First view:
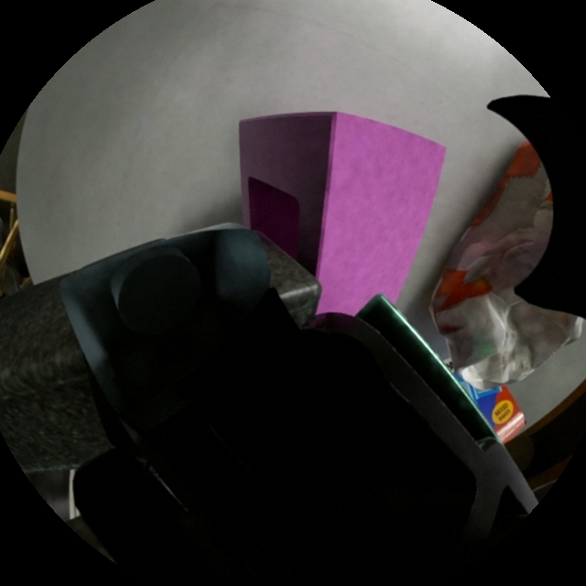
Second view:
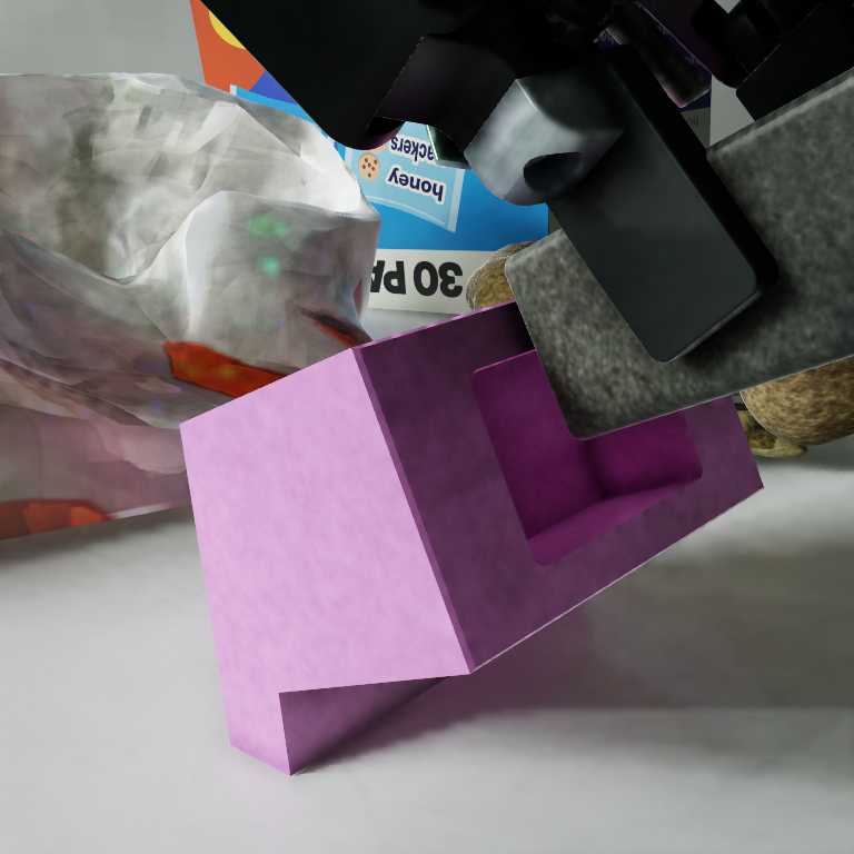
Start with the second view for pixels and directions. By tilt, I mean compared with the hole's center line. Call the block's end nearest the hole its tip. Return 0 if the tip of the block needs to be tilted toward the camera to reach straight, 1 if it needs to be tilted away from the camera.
0
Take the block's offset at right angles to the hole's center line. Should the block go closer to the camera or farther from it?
Closer
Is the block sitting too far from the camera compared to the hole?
Yes
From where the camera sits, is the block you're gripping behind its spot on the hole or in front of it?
Behind
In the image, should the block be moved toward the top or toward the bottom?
Bottom
